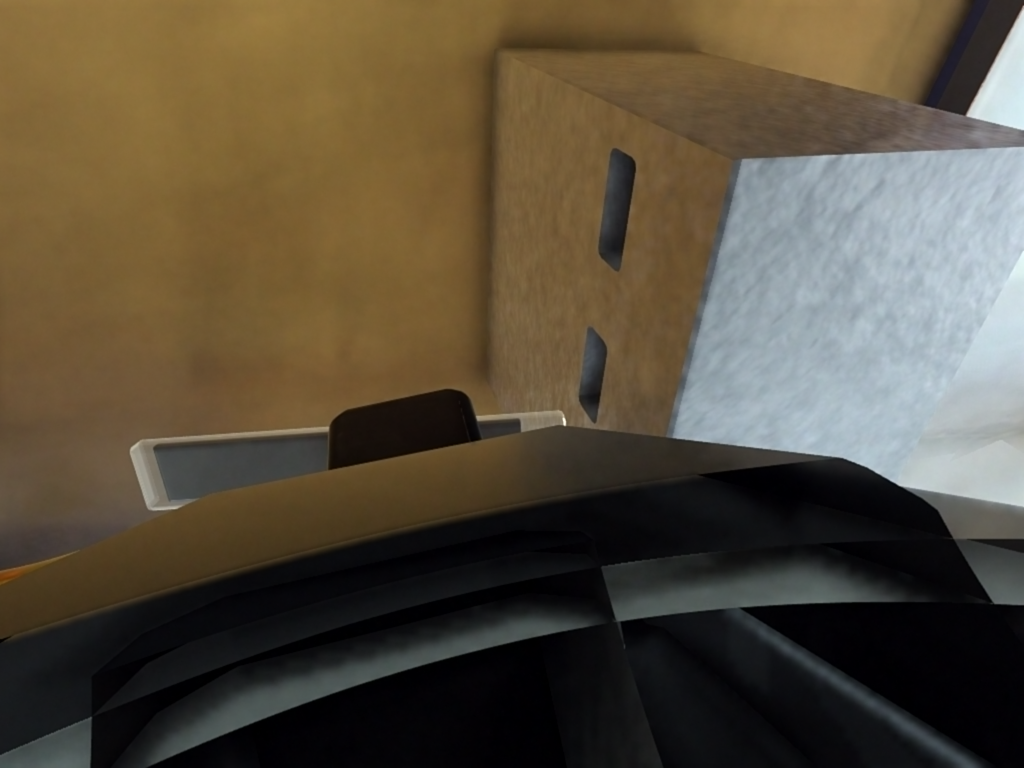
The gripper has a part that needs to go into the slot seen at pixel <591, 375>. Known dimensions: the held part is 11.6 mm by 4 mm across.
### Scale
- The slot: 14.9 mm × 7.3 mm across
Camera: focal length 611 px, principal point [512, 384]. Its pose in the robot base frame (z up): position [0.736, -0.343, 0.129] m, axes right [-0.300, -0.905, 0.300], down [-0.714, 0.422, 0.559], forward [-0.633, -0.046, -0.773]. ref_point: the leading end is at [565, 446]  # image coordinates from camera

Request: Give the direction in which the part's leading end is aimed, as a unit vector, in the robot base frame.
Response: [-0.24, -0.93, 0.27]
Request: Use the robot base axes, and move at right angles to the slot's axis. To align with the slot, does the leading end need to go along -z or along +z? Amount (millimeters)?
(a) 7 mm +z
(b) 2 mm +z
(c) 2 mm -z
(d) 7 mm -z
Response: c
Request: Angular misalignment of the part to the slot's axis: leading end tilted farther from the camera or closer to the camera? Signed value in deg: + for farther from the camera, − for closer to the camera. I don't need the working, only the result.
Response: -16
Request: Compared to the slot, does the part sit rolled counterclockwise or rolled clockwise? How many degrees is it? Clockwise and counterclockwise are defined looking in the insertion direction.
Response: counterclockwise, 16°
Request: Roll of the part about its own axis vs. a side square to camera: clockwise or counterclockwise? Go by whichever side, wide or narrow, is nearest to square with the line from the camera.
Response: clockwise
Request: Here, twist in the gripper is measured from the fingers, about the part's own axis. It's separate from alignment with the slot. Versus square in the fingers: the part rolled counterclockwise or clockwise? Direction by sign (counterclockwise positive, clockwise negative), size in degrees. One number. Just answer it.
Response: +14
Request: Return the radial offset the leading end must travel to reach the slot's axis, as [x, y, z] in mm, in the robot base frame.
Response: [11.0, -4.3, -2.0]
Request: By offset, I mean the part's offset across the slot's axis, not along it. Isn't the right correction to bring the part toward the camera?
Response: Yes
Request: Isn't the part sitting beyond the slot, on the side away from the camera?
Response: Yes
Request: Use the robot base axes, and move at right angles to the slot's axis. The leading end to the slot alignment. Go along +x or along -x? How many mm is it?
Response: +x, 11 mm
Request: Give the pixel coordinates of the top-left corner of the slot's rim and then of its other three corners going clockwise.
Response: [588, 322], [608, 346], [595, 427], [577, 400]
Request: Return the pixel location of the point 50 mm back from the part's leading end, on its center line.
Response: [259, 467]
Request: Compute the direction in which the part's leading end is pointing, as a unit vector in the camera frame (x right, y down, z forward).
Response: [1.00, -0.07, -0.01]
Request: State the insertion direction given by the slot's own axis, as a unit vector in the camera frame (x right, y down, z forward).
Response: [0.95, -0.14, 0.27]
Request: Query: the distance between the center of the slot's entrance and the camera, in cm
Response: 9.6 cm
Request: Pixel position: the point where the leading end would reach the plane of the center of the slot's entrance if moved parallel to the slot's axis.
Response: [588, 442]
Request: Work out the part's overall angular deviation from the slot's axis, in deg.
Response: 17°
